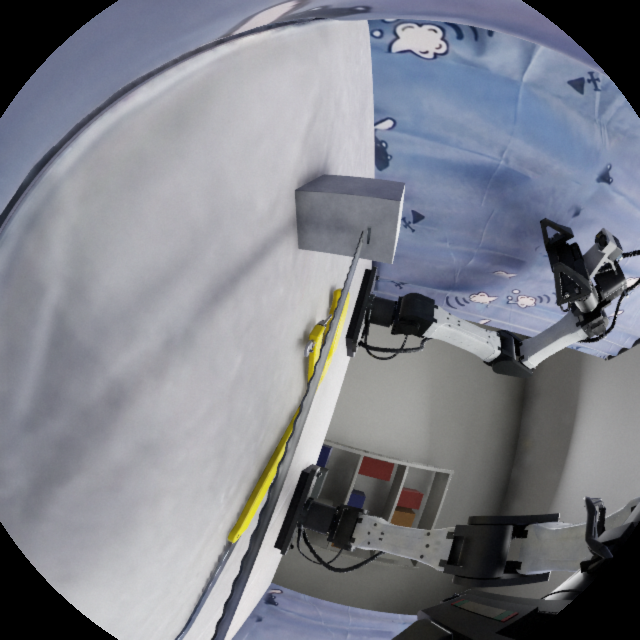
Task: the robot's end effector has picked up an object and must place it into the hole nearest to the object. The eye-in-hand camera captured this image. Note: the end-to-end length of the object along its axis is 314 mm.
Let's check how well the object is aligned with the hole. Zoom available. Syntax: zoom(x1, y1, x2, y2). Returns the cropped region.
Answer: zoom(300, 190, 400, 290)
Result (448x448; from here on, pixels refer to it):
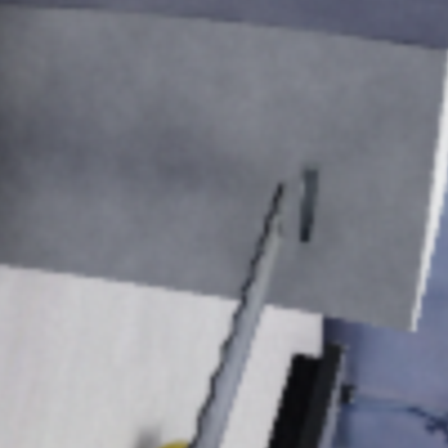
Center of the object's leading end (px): (285, 204)
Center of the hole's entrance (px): (306, 205)
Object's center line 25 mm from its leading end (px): (259, 283)
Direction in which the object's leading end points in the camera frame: [0.27, -0.66, 0.70]
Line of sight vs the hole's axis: 25°
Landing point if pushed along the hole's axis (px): (288, 198)
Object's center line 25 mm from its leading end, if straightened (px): (245, 280)
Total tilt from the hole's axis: 4°
